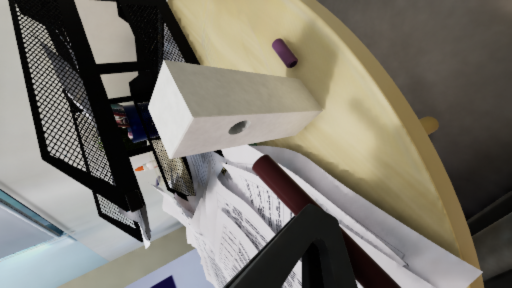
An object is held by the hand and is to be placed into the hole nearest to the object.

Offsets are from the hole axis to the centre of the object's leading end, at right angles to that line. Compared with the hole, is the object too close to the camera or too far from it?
Too close
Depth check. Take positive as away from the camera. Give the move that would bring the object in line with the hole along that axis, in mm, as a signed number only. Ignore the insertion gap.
+6.9
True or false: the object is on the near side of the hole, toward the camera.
True
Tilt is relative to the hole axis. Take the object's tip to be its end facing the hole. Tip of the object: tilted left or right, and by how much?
Left by 14°
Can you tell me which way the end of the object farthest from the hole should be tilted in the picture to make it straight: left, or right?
Left
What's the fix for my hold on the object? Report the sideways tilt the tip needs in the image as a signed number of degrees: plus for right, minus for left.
14°
